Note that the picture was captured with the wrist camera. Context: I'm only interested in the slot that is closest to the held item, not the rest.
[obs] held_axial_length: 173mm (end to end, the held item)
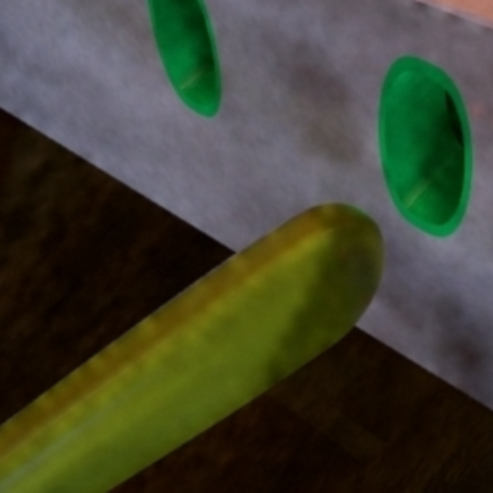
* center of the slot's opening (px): [423, 152]
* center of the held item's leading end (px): [379, 238]
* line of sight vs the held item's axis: 68 degrees
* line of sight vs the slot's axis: 55 degrees
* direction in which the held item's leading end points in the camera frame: [0.83, -0.48, 0.27]
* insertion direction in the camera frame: [0.68, -0.58, 0.45]
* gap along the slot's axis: 9 mm
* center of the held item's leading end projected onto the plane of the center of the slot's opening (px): [421, 193]
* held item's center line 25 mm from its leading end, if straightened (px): [247, 381]

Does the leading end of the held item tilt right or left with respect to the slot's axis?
right

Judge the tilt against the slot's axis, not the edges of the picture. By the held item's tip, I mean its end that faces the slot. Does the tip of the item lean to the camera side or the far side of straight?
It leans to the camera side, by 8°.

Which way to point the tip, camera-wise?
Away from the camera.

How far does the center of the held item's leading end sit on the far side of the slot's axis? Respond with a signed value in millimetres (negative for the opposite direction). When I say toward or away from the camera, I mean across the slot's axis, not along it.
7

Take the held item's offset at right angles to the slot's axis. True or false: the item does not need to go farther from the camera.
True
